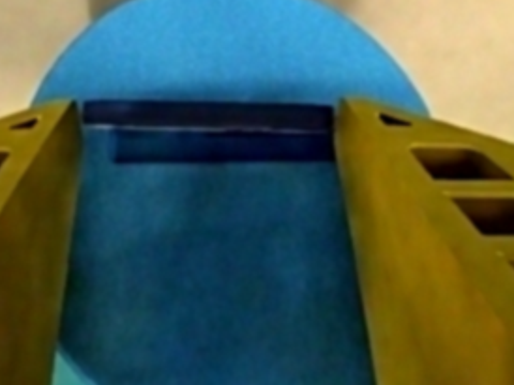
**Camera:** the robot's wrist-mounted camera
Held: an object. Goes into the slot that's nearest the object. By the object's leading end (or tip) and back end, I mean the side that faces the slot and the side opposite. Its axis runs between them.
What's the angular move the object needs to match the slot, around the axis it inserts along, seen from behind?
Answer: 2 degrees counterclockwise
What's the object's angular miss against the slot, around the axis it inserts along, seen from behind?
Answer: 2 degrees clockwise
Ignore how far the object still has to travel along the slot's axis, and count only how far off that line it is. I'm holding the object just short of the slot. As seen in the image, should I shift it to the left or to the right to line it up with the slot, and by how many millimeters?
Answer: To the right, 4.7 mm
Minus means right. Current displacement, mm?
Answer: 4.7 mm
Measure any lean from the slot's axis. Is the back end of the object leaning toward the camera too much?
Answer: Yes
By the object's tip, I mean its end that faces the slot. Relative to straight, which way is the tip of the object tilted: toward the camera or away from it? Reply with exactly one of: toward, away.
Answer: away
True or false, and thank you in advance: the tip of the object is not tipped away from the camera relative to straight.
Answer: False
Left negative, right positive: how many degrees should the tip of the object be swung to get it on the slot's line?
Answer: 2°
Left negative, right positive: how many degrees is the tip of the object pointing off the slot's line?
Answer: -2°
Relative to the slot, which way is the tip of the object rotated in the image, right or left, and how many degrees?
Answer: Left, 2 degrees
